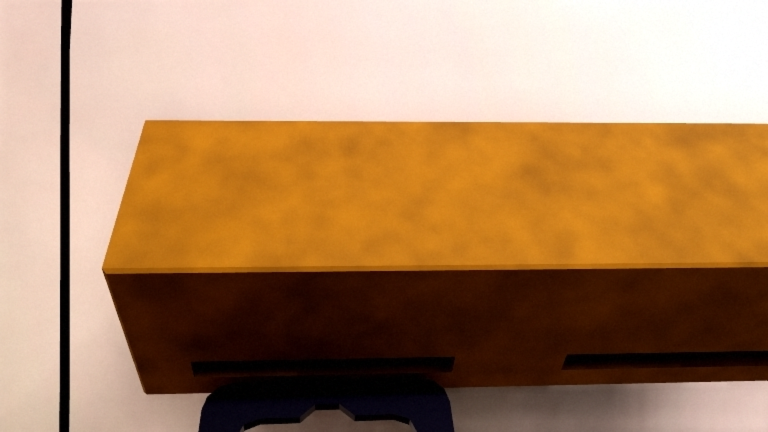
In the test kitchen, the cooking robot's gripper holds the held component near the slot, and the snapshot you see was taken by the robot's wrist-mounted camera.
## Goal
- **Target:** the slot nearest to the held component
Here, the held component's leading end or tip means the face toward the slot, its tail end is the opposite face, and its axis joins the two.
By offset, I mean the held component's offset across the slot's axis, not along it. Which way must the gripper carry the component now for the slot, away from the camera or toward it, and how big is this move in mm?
Toward the camera, 3.5 mm.
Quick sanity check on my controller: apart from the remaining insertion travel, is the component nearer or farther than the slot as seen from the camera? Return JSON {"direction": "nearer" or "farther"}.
{"direction": "farther"}
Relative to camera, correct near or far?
Near
